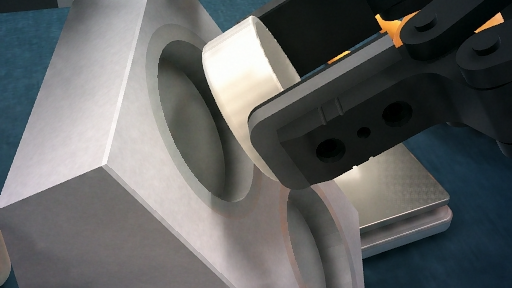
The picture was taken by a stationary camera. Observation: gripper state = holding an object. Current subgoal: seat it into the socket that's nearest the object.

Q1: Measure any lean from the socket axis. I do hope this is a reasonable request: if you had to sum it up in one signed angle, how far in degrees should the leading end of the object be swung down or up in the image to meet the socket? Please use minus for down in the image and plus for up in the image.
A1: +6.7°
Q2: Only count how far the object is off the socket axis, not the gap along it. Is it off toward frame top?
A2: No
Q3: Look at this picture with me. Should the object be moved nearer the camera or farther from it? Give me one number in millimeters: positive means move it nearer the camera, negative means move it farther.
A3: +3 mm
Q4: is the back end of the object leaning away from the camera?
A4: yes
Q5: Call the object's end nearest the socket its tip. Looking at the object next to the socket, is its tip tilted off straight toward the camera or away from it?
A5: Its tip is tilted off toward the camera.
